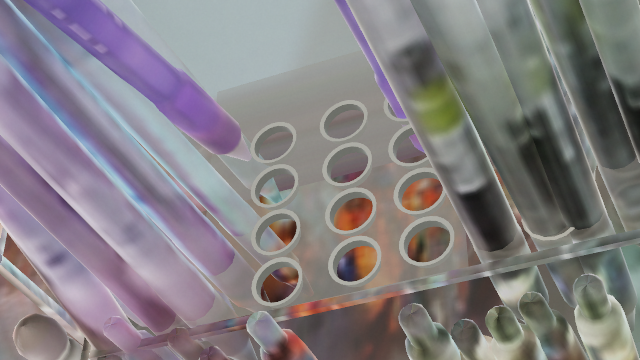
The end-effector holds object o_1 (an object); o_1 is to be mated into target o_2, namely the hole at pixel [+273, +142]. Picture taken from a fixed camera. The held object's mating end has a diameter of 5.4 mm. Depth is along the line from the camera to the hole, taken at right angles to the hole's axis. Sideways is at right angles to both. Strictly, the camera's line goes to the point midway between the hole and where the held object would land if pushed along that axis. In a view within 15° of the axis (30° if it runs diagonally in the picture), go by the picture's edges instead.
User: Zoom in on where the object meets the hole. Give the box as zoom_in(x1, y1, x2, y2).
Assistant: zoom_in(140, 40, 340, 240)
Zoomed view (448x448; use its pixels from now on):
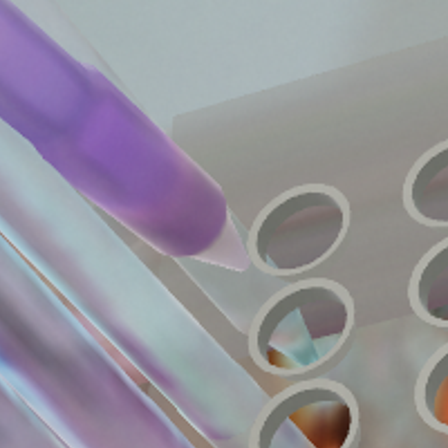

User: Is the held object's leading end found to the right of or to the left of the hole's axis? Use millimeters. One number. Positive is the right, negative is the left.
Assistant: -8

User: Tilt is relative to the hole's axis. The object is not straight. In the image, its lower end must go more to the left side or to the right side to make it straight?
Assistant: left

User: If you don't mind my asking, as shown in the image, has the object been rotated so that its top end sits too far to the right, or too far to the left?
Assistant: Its top end sits 7° too far to the left.

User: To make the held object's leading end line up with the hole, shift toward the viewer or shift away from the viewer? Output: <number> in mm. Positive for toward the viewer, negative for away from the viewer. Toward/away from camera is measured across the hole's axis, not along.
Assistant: -4

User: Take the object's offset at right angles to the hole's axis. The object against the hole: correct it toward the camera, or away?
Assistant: away

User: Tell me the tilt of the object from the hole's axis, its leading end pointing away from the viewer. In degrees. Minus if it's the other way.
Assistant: +12

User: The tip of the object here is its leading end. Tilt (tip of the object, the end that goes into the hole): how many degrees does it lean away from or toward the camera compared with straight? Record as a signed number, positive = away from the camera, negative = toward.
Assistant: 12°

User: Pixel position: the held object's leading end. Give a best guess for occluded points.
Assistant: [246, 266]

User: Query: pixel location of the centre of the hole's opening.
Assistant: [298, 229]

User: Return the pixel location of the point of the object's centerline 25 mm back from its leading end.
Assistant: [148, 183]

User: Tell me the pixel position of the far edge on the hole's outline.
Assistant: [278, 202]

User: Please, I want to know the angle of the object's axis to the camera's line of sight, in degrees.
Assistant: 35

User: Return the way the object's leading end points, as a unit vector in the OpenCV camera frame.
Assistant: [0.38, 0.35, 0.86]

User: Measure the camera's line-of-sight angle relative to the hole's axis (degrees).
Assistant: 46

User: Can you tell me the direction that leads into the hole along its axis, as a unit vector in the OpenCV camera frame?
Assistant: [0.39, 0.56, 0.73]

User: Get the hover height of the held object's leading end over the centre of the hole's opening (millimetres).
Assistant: 4

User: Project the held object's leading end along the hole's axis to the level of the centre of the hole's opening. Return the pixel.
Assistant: [259, 284]

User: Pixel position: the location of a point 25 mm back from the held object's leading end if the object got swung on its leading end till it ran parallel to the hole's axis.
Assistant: [149, 138]
